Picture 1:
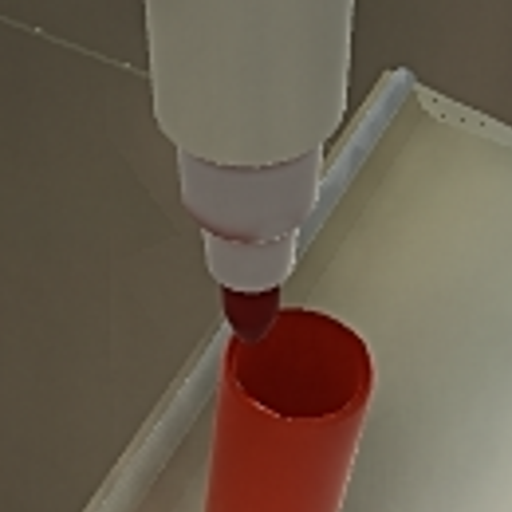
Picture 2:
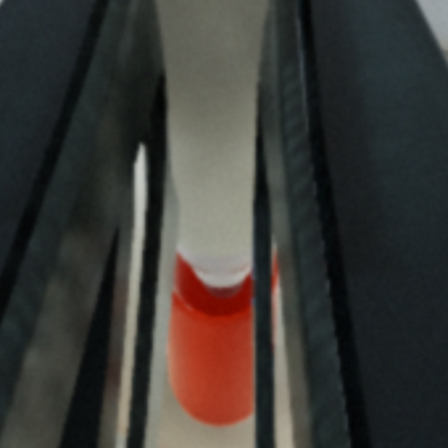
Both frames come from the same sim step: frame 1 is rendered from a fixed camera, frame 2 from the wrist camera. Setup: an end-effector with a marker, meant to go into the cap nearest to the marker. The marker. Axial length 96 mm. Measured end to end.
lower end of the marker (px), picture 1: [251, 337]
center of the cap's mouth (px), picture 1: [298, 364]
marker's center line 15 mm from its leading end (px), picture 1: [249, 173]
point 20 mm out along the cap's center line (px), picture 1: [332, 148]
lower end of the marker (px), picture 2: [223, 289]
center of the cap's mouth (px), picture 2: [220, 266]
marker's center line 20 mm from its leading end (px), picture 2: [219, 190]
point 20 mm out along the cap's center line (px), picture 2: [217, 150]
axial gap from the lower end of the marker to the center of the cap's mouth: 3.0 mm
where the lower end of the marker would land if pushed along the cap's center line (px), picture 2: [224, 305]
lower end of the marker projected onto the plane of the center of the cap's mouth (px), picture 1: [248, 365]
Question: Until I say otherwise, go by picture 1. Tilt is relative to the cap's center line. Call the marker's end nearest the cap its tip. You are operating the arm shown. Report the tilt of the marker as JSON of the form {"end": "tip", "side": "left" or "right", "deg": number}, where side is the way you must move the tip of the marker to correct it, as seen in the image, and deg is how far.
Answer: {"end": "tip", "side": "left", "deg": 4}
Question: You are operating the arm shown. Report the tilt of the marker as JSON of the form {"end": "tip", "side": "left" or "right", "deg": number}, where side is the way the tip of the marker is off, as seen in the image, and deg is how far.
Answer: {"end": "tip", "side": "right", "deg": 4}
